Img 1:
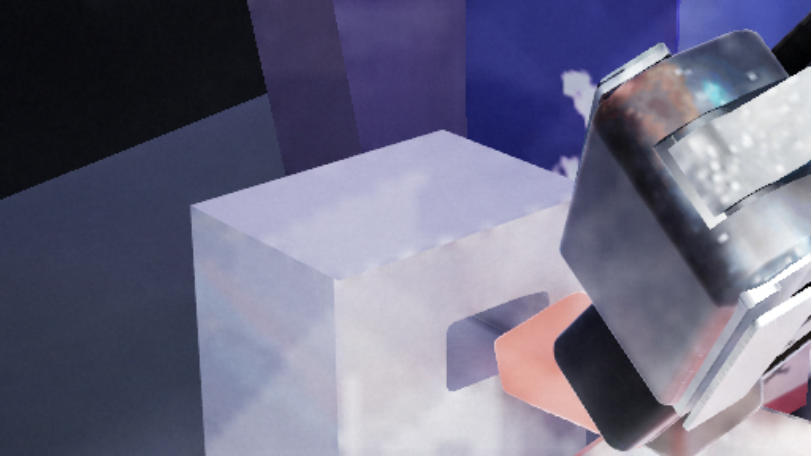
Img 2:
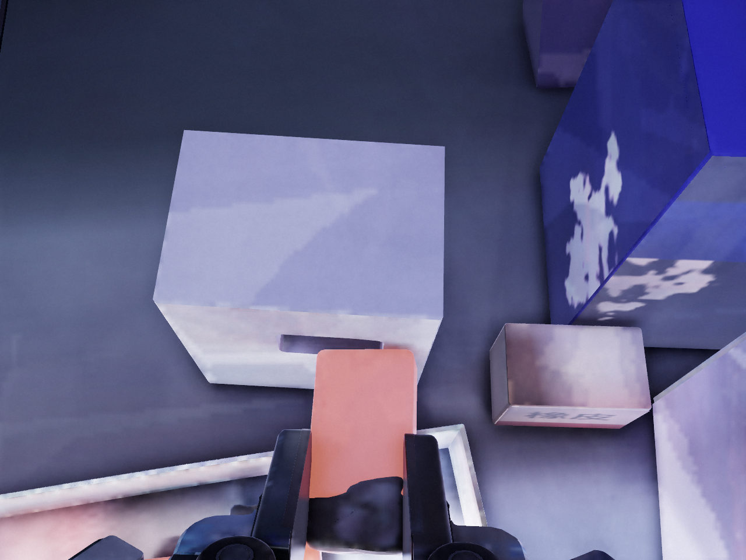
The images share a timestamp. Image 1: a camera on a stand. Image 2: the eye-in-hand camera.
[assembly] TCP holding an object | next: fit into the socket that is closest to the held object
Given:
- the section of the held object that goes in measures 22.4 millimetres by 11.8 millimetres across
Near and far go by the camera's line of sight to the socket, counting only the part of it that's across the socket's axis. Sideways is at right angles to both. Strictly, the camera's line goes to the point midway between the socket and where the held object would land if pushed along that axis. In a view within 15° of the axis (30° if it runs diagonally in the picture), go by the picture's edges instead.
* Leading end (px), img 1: [538, 337]
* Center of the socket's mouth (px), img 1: [498, 340]
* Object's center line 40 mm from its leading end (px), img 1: [710, 406]
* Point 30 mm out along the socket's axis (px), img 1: [623, 401]
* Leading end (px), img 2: [367, 355]
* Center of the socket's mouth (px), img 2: [330, 346]
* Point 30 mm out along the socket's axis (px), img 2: [320, 480]
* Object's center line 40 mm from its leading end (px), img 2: [359, 536]
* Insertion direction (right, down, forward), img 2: [0.05, -0.92, 0.39]
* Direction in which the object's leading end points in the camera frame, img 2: [0.04, -0.89, 0.45]
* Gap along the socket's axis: 1.0 mm
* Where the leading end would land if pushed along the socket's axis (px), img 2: [368, 351]
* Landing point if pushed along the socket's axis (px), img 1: [534, 335]

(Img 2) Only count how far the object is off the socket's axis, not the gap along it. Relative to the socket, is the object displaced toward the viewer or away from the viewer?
Away from the viewer

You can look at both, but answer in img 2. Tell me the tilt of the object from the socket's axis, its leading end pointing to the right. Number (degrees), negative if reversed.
0

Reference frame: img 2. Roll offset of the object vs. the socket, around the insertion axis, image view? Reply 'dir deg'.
ccw 10

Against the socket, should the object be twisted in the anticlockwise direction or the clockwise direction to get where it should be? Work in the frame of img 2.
clockwise

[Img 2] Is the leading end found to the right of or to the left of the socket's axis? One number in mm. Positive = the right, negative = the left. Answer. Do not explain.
+8.8

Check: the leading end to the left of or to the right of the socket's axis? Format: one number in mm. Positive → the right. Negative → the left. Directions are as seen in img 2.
+8.8

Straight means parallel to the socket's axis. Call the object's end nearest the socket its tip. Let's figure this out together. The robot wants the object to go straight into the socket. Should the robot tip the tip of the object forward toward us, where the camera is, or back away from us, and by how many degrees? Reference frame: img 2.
Forward toward us, 4 degrees.

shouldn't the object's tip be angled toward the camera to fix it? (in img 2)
yes

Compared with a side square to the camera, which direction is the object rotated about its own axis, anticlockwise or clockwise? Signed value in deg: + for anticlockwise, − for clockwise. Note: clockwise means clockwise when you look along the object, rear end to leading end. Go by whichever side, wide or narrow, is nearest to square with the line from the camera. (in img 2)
+9

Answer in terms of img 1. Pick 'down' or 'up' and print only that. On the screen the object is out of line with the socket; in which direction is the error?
up

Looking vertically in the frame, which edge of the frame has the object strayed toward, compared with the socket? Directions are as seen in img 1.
The top edge
